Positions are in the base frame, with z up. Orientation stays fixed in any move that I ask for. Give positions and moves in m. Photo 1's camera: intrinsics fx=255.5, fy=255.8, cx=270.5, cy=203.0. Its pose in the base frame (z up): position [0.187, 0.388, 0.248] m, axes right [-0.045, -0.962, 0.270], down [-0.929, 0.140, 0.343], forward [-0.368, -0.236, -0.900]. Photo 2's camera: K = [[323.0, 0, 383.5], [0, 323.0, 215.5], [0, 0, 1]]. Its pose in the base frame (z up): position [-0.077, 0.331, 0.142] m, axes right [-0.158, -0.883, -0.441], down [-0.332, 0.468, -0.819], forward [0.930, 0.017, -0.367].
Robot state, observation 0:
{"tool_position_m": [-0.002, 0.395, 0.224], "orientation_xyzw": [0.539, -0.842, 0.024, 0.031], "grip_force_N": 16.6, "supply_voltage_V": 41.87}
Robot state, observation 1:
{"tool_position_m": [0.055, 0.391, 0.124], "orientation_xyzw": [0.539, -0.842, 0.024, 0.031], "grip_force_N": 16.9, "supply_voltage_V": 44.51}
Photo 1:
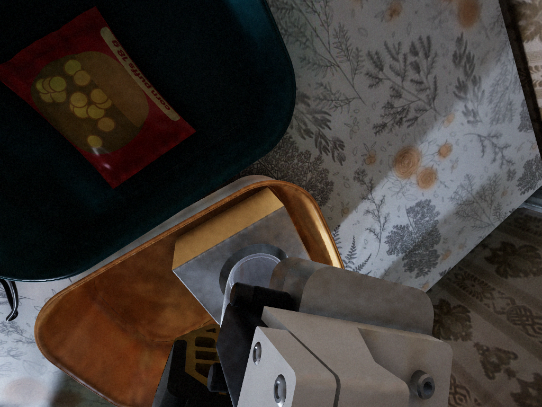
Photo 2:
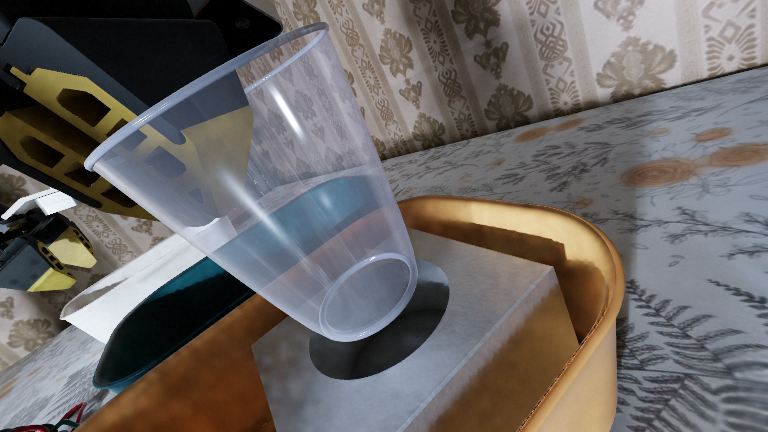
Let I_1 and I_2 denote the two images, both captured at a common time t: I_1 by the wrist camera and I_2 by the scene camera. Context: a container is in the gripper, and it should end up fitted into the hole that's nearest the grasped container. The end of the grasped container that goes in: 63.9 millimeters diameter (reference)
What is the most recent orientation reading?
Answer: [0.539, -0.842, 0.024, 0.031]
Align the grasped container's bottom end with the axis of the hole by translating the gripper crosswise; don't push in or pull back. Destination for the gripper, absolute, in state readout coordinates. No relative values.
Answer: [0.050, 0.391, 0.124]
